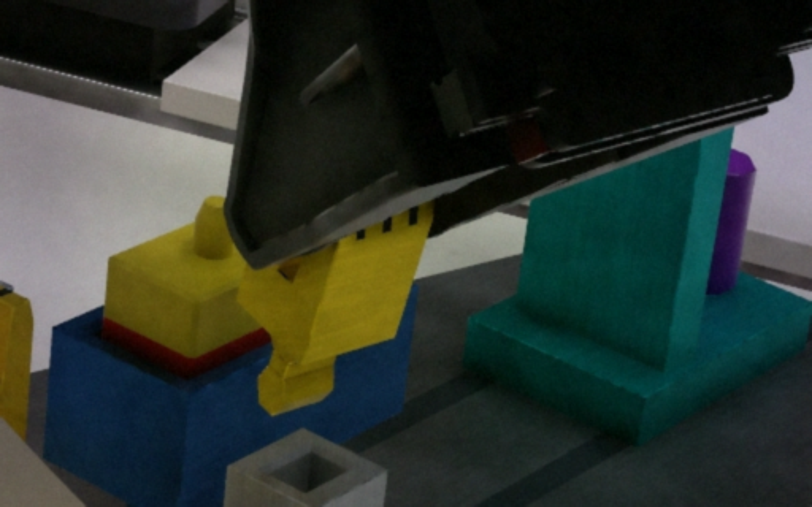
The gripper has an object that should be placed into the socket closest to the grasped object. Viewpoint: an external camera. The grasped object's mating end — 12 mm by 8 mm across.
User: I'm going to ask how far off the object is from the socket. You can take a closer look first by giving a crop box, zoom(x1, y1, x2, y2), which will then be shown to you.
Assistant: zoom(70, 37, 540, 507)
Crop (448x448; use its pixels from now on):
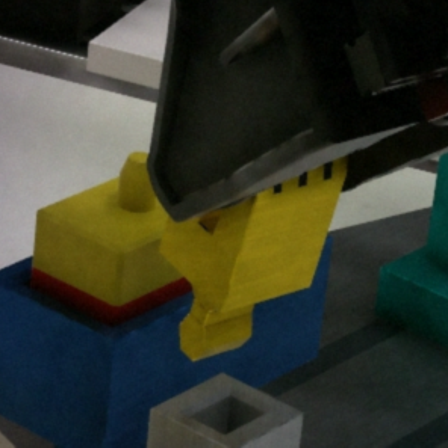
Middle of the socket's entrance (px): (227, 410)
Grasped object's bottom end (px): (210, 348)
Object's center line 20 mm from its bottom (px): (234, 267)
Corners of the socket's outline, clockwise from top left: (182, 412), (230, 387), (271, 408), (224, 433)
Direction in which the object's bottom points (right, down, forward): [-0.25, 0.79, 0.56]
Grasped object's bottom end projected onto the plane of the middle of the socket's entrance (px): (202, 413)
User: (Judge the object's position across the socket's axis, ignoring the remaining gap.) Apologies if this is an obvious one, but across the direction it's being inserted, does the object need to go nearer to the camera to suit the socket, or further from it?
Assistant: further
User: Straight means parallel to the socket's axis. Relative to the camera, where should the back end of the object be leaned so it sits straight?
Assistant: Away from the camera
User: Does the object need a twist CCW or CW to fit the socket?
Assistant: It needs an 11° twist CCW.
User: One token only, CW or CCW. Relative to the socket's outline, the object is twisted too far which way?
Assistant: CW
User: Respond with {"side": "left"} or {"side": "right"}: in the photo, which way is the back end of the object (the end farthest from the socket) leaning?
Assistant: {"side": "right"}
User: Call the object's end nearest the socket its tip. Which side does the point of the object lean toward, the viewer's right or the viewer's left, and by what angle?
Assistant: The viewer's left, 8°
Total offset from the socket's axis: 5.2 mm
